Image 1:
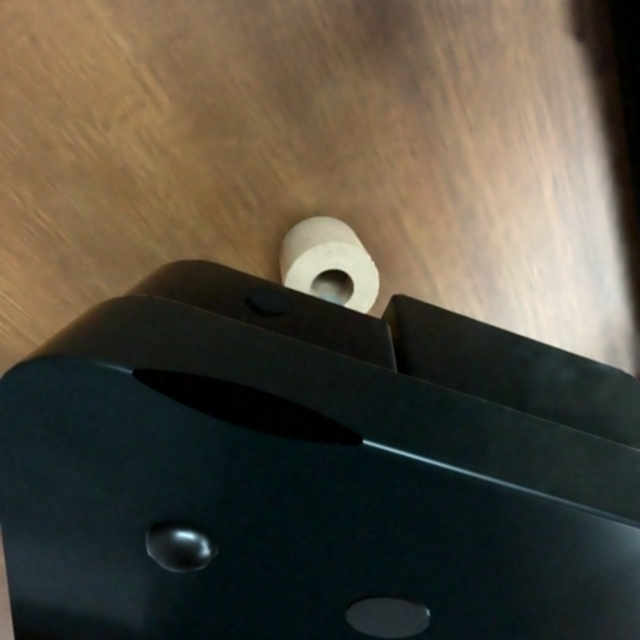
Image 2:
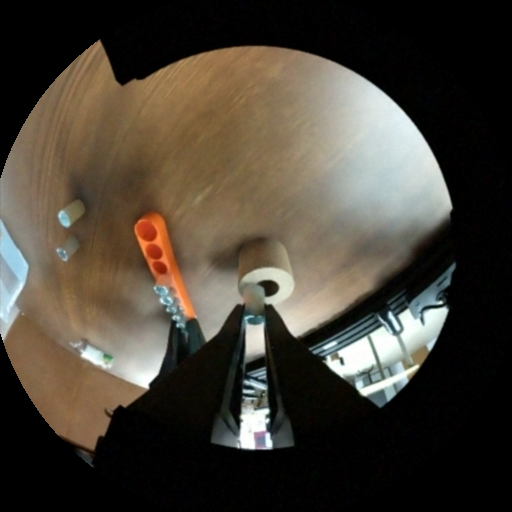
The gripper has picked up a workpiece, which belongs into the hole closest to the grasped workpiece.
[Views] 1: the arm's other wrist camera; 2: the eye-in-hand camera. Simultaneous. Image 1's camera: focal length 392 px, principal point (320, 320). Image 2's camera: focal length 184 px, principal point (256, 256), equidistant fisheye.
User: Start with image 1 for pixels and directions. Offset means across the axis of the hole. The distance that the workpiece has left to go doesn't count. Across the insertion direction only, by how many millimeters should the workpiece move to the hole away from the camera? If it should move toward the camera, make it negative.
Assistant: -6 mm

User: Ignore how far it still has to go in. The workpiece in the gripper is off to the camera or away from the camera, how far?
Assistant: Away from the camera, 6 mm.

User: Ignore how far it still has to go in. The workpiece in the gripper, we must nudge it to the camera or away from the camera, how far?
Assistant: To the camera, 6 mm.

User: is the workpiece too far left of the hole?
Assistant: yes
